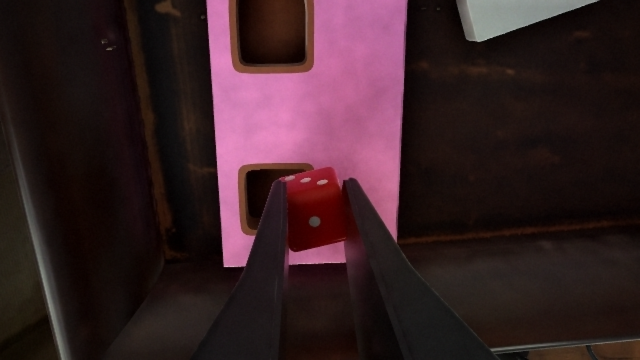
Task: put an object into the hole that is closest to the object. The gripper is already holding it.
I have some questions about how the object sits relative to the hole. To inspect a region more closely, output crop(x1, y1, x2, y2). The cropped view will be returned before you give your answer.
crop(220, 90, 410, 280)
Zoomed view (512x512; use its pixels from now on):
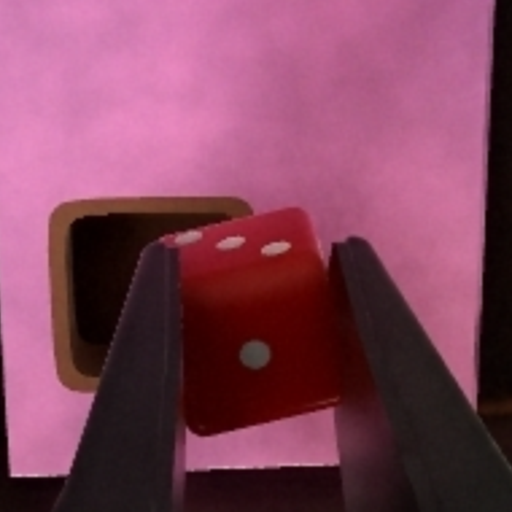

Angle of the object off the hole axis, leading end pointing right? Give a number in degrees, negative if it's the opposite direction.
+1

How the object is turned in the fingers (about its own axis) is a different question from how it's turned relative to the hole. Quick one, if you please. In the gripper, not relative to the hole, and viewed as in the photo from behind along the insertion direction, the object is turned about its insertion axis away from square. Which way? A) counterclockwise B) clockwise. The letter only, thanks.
A

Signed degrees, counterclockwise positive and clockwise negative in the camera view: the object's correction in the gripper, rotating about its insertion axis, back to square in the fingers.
-12°

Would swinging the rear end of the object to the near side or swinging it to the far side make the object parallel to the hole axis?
near side

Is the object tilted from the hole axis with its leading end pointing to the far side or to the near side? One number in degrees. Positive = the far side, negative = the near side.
-3

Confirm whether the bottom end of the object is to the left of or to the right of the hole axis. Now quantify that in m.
right, 0.009 m

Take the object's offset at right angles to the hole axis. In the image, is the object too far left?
No

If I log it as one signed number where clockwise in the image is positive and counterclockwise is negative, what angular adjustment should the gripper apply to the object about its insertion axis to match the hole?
13°

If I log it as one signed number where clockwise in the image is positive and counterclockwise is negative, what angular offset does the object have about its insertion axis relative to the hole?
-13°

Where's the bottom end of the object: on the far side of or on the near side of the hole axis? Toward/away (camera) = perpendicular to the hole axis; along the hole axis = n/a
near side

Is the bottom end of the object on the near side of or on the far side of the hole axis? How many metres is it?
near side, 0.004 m
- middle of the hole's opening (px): (154, 296)
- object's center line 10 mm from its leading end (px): (251, 330)
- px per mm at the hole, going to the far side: 9.4
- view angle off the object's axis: 23 degrees
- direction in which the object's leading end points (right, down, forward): [-0.07, -0.35, 0.93]
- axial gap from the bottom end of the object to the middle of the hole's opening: 0.010 m
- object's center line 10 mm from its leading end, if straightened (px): (252, 324)
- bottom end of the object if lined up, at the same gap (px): (154, 332)
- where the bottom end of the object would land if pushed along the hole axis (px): (239, 253)
